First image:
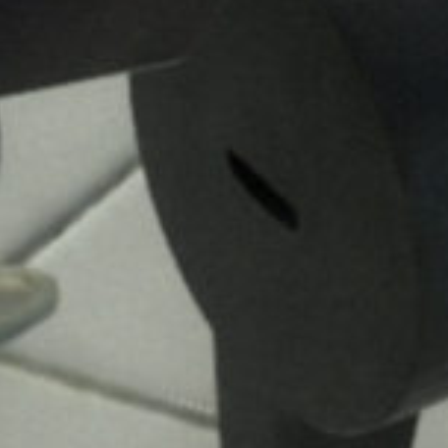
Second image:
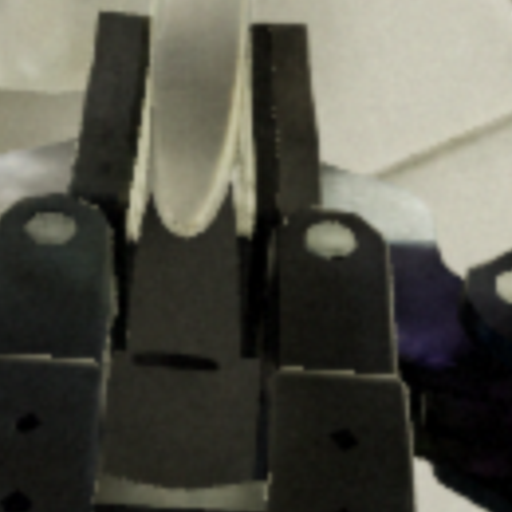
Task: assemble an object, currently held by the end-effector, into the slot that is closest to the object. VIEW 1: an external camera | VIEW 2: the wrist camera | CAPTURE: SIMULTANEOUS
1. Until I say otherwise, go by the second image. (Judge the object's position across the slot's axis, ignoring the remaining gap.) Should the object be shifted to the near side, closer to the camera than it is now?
Yes
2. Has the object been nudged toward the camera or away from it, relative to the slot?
Away from it
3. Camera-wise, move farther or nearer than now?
Nearer
